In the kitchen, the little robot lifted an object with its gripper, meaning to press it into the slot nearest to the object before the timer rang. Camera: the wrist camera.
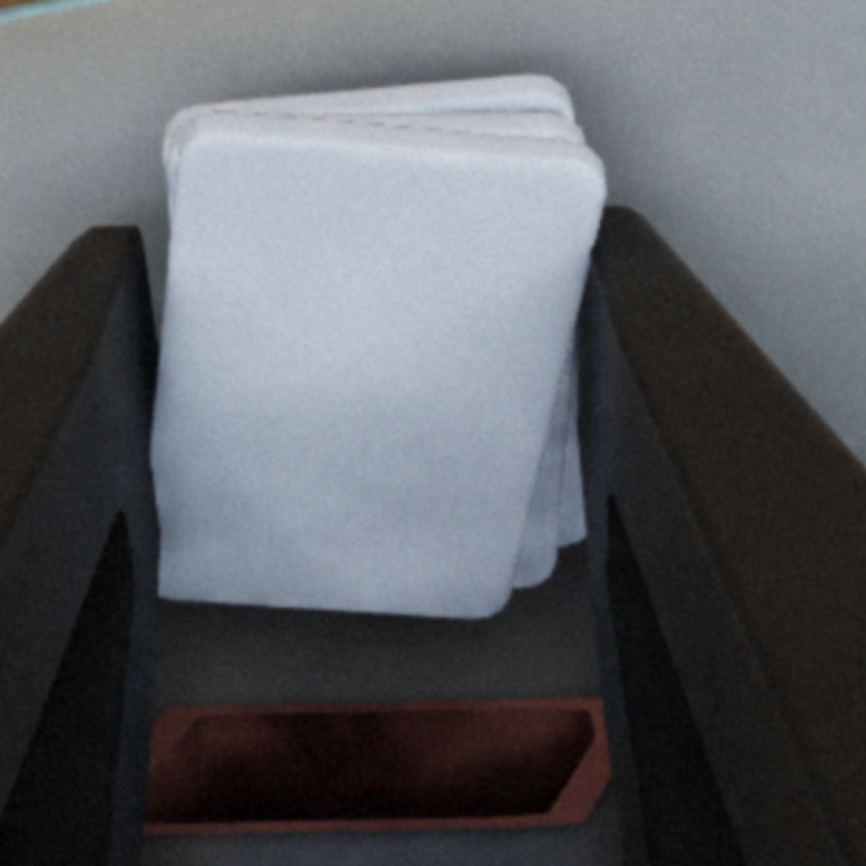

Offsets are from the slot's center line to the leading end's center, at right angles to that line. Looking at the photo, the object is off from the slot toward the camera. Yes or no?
No
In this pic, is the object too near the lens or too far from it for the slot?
Too far
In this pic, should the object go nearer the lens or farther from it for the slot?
Nearer
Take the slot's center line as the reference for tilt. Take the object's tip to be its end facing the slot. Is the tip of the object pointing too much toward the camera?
No
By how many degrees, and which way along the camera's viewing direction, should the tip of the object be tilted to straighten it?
5° toward the camera
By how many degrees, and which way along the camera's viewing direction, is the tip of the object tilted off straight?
5° away from the camera
